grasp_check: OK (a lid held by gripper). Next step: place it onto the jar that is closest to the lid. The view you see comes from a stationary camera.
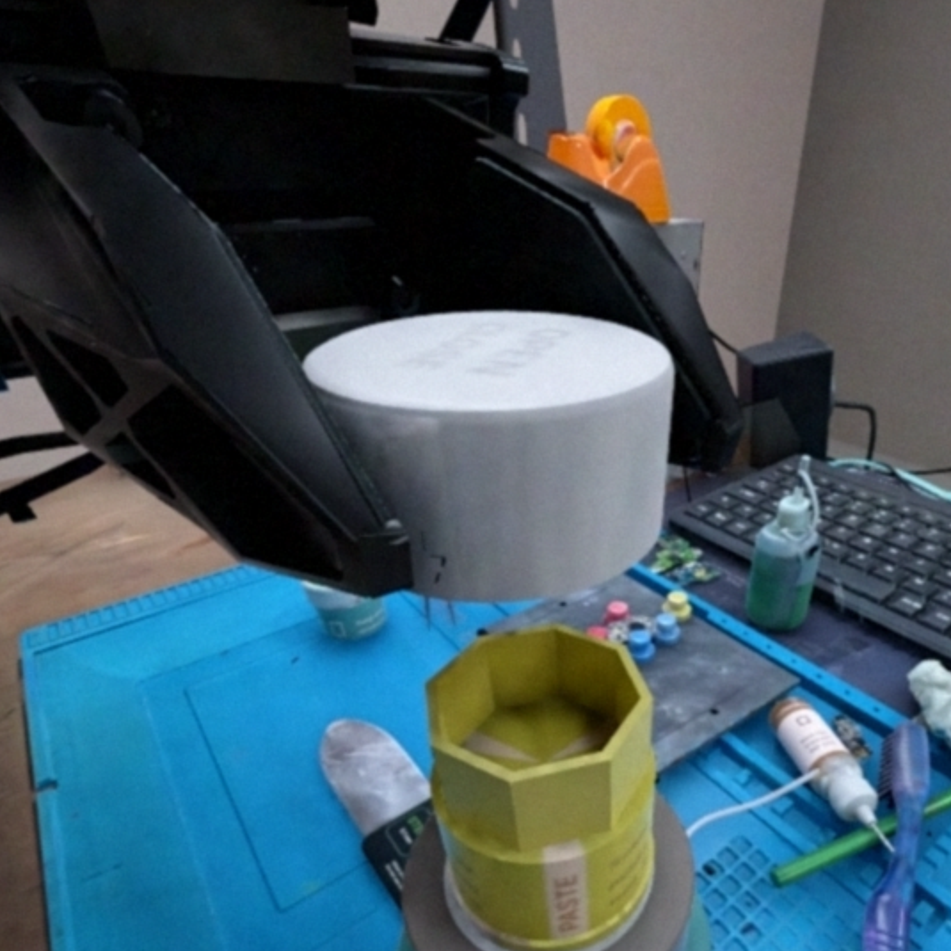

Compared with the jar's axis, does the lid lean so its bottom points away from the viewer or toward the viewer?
Away
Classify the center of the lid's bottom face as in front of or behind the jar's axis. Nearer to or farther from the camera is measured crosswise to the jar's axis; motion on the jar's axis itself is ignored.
Behind
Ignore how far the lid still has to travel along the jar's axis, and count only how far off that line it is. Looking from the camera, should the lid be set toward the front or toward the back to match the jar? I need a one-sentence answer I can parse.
It should be set toward the front.
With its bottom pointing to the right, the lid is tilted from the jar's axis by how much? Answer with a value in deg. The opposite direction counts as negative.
-1
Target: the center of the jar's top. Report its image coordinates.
(537, 690)
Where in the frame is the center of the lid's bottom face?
(508, 514)
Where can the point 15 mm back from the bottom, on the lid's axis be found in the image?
(495, 374)
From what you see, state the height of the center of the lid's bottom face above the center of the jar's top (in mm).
24 mm
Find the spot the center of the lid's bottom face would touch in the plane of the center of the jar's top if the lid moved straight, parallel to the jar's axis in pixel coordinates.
(525, 674)
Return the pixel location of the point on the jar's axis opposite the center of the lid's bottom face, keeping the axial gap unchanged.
(521, 527)
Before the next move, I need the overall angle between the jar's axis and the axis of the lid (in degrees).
2°
